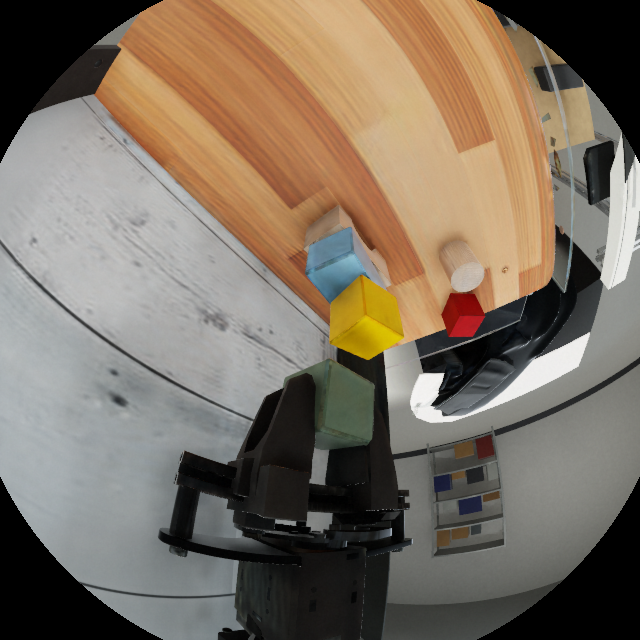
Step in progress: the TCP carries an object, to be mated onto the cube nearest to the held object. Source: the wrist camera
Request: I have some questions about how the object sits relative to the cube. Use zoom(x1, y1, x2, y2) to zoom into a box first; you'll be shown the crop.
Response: zoom(220, 260, 430, 470)
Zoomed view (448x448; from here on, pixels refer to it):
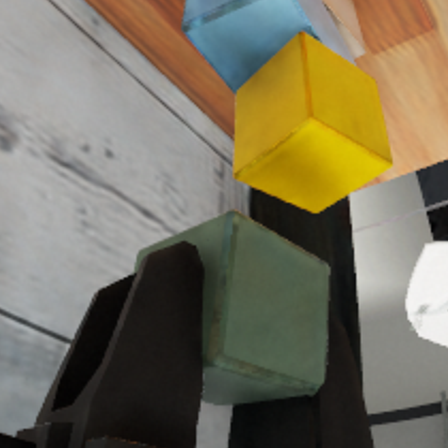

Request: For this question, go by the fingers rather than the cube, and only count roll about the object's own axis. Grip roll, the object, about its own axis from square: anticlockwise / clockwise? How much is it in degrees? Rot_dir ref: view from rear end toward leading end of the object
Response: Clockwise, 6 degrees

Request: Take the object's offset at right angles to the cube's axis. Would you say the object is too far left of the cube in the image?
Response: Yes

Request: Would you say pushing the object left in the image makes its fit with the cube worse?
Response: Yes

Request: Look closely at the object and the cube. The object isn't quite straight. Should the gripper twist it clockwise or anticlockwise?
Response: anticlockwise

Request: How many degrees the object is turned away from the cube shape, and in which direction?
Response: 8° clockwise

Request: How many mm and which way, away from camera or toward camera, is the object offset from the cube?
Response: 2.3 mm toward the camera.

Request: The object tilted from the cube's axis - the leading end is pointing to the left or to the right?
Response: Right

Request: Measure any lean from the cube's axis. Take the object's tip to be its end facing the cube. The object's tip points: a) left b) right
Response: b
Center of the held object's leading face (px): (232, 256)
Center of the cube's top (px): (313, 173)
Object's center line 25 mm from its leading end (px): (218, 371)
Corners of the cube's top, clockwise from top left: (230, 180), (310, 117), (396, 166), (316, 217)
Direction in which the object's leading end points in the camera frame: [0.12, -0.76, 0.64]
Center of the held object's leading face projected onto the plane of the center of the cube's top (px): (235, 170)
